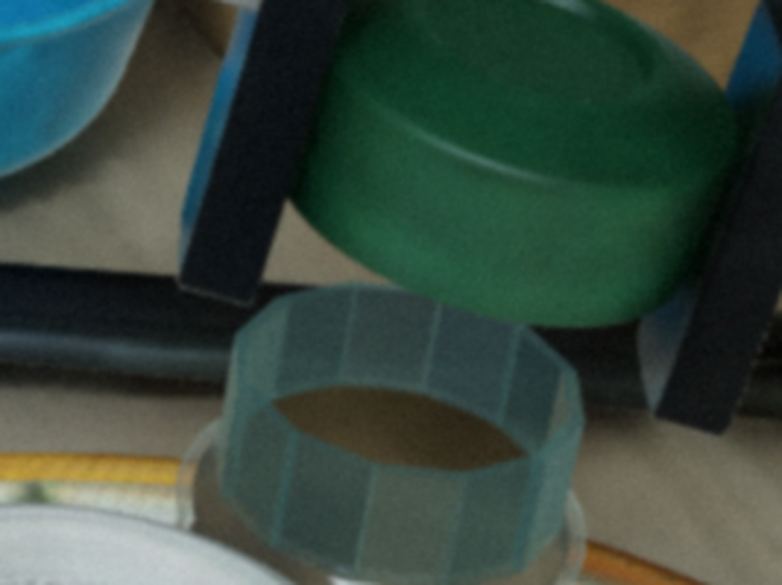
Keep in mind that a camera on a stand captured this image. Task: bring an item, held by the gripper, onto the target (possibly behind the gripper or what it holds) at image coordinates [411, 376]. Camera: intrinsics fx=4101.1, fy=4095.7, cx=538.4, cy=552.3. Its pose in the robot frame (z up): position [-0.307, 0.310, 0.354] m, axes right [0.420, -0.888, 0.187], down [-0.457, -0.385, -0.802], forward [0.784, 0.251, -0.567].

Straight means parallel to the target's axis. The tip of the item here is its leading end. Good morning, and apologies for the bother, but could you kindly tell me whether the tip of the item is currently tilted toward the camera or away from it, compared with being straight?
Toward
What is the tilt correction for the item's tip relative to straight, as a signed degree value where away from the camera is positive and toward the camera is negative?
+2.6°
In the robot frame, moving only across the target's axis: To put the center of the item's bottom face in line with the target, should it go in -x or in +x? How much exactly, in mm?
+x, 1.4 mm
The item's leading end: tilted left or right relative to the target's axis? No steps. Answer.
left
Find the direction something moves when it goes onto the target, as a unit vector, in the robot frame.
[0.00, 0.00, -1.00]
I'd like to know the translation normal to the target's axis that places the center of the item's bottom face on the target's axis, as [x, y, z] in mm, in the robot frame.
[1.4, 4.0, 0.0]
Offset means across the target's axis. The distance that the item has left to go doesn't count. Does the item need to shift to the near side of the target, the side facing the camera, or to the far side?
far
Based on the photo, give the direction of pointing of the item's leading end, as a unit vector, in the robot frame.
[-0.08, 0.08, -0.99]
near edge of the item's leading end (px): (461, 312)
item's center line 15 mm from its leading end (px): (527, 70)
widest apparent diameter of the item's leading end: 429 px
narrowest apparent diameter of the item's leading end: 197 px
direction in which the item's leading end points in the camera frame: [-0.29, 0.80, 0.52]
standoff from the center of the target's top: 21.3 mm
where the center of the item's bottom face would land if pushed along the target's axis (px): (441, 398)
